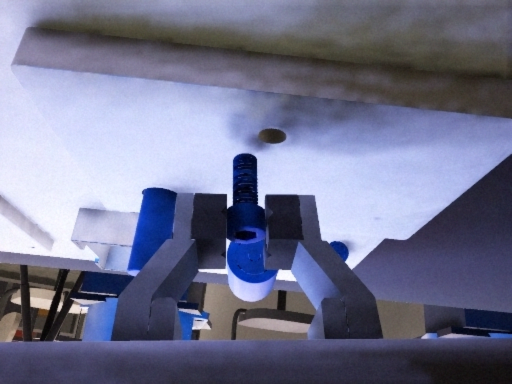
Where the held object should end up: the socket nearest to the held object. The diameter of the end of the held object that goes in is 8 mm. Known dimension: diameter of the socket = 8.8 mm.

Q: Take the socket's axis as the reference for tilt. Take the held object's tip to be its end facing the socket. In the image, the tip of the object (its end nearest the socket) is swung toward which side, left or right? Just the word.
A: left

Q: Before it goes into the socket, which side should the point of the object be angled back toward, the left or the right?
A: It should be angled back toward the right.

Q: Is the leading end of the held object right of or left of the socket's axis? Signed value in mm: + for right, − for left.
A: -8

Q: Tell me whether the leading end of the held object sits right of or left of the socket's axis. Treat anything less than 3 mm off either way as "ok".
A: left

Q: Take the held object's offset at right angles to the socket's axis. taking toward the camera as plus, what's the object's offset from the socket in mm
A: -8 mm

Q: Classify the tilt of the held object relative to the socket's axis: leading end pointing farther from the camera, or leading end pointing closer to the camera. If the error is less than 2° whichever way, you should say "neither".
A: farther

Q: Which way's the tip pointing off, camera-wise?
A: Away from the camera.

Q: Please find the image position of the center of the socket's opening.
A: [272, 136]

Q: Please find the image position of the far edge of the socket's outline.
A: [271, 143]

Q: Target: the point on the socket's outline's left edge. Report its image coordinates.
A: [258, 135]

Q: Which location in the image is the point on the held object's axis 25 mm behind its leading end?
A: [245, 226]

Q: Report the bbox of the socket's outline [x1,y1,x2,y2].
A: [258, 128, 286, 143]

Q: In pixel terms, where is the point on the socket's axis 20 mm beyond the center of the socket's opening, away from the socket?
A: [267, 193]

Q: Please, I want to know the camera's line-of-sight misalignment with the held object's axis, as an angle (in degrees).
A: 55°

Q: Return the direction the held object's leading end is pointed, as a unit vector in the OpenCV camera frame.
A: [-0.02, -0.86, 0.52]

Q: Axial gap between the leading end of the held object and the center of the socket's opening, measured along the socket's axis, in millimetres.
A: 5 mm

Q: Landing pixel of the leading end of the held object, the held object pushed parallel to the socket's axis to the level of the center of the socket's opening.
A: [246, 146]

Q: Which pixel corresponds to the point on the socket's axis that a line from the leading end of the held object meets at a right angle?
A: [271, 149]

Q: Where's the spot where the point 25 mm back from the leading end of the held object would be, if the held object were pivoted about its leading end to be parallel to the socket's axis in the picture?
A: [236, 230]
